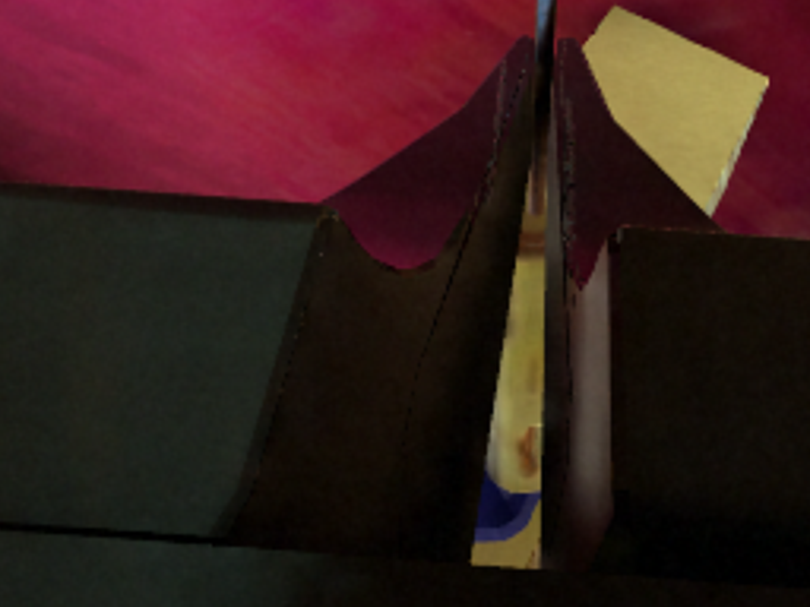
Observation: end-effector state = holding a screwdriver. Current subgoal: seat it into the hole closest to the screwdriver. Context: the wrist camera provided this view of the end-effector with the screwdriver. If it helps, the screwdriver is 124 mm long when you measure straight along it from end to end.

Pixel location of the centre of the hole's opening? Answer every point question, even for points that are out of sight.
(476, 461)
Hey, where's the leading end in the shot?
(523, 453)
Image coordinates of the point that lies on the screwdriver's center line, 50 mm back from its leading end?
(532, 279)
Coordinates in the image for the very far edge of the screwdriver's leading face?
(533, 413)
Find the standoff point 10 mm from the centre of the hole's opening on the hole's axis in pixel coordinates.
(480, 439)
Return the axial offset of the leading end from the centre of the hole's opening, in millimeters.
2 mm
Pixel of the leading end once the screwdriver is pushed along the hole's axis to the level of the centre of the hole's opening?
(522, 457)
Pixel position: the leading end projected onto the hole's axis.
(477, 457)
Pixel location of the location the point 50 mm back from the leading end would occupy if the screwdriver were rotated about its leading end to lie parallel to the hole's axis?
(557, 327)
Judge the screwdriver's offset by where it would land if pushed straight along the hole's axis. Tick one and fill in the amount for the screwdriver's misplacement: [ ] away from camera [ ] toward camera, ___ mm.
Away from camera, 3 mm
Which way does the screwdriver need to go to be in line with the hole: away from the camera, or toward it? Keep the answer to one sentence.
It needs to go toward the camera.
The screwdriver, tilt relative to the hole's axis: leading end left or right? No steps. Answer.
Right
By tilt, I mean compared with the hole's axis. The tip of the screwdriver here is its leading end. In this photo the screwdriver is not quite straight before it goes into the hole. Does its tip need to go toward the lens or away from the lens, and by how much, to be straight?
Away from the lens, 9°
